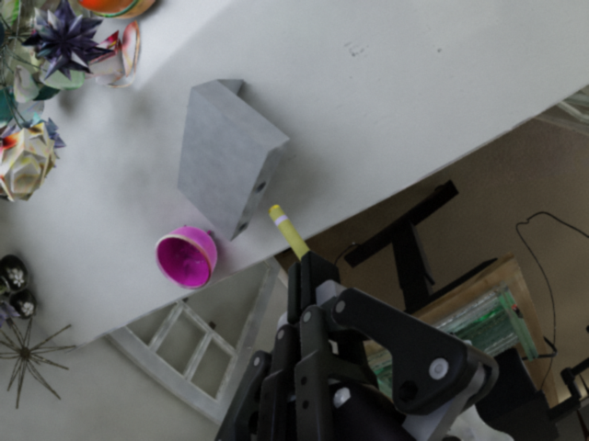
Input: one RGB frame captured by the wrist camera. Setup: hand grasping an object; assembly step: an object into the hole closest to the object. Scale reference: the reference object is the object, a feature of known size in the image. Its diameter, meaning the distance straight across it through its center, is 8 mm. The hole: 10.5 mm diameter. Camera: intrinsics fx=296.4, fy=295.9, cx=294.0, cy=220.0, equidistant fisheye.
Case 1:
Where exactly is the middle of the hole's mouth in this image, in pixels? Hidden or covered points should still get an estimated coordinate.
(260, 188)
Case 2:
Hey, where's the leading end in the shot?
(273, 208)
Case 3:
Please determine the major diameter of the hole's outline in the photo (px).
17 px
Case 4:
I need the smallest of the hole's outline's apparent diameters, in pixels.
5 px
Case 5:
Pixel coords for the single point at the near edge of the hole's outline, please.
(258, 186)
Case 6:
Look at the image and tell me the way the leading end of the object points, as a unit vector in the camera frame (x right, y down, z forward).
[-0.55, -0.78, 0.31]
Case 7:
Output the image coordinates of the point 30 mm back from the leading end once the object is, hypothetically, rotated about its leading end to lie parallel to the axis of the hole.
(310, 242)
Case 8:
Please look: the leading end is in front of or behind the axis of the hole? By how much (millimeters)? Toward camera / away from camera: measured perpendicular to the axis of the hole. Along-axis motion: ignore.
Can't tell exactly from this view: probably between 1 mm in front and 9 mm behind. I'd look again from closer, or from another side.
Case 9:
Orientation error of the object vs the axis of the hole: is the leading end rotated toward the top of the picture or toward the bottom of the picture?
Up
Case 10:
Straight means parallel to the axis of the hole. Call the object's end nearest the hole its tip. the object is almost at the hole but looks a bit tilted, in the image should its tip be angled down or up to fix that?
its tip should be angled down.
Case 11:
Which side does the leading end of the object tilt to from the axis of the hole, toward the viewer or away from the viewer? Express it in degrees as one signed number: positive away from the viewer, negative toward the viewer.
12
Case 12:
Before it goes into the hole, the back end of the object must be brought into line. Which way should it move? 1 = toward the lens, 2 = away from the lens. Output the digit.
2
